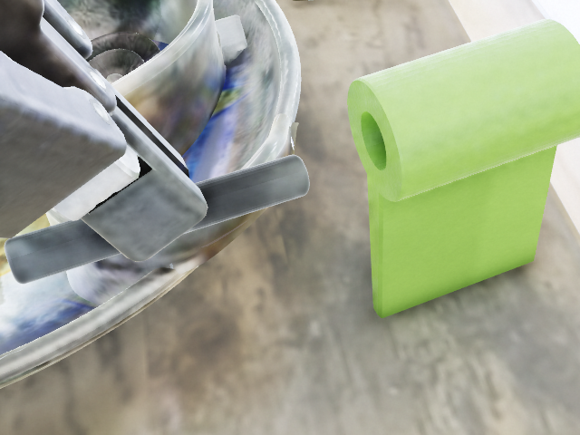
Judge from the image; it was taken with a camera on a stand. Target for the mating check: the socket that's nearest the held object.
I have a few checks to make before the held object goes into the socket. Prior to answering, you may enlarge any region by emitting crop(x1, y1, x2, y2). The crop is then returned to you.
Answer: crop(160, 0, 470, 310)
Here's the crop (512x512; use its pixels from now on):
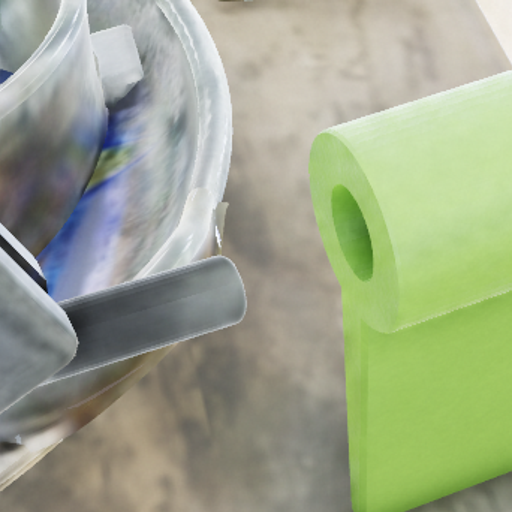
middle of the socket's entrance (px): [352, 233]
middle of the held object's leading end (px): [237, 286]
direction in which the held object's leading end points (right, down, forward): [0.93, -0.29, 0.23]
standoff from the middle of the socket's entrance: 1.9 cm
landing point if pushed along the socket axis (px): [352, 247]

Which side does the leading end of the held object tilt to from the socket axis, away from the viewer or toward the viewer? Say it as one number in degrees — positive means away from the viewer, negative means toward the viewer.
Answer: 2

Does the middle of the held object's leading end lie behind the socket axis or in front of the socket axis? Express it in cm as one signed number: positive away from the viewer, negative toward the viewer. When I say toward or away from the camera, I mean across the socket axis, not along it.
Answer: 0.2

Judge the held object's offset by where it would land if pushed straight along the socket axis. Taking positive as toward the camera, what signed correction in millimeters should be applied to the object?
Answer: +2 mm

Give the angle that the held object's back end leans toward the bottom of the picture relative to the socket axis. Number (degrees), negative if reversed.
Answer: -2

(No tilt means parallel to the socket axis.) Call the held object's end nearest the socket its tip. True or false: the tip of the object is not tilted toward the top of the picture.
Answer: True
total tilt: 2°
